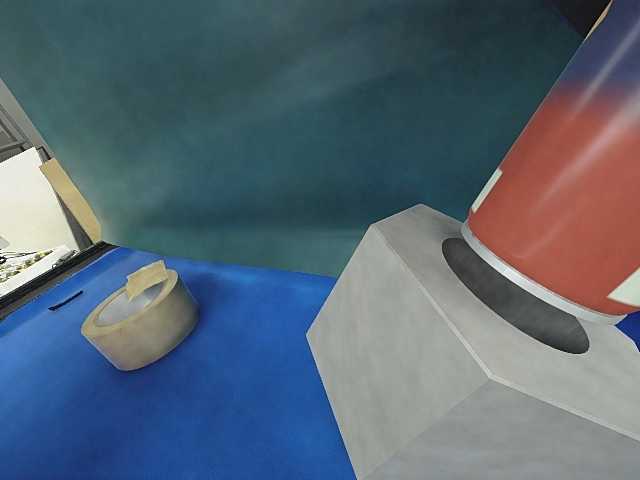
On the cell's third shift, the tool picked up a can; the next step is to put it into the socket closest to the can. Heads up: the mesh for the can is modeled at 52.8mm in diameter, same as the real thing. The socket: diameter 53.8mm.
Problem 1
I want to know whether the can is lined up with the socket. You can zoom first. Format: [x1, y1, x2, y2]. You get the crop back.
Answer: [310, 100, 640, 430]
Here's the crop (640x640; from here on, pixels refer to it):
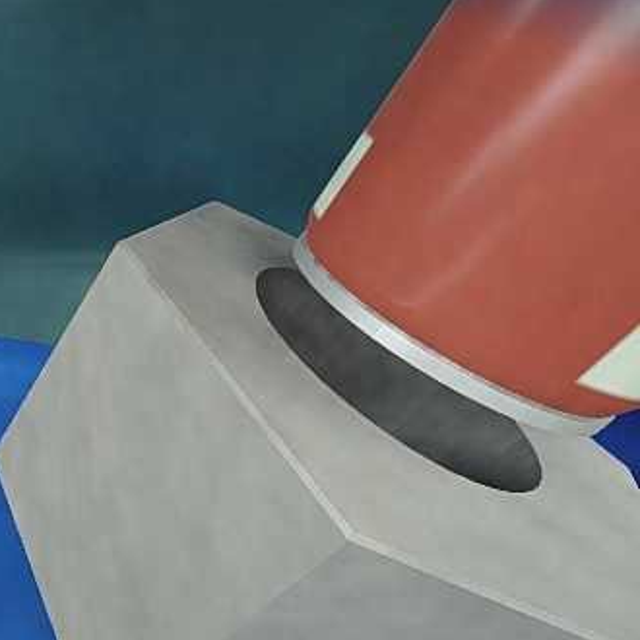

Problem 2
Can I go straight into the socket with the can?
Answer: Not yet. Tilt the can's tail end 3.5° toward the bottom of the picture, pivoting on its leading end. Then push it straight in.
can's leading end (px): (431, 319)
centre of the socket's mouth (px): (387, 359)
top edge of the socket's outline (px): (266, 268)
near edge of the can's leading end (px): (396, 354)
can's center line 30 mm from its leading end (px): (571, 163)
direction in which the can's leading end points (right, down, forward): [-0.33, 0.81, 0.49]
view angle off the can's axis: 74.9°
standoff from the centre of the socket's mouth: 10 mm
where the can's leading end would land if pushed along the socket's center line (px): (388, 361)
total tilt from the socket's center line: 3.7°
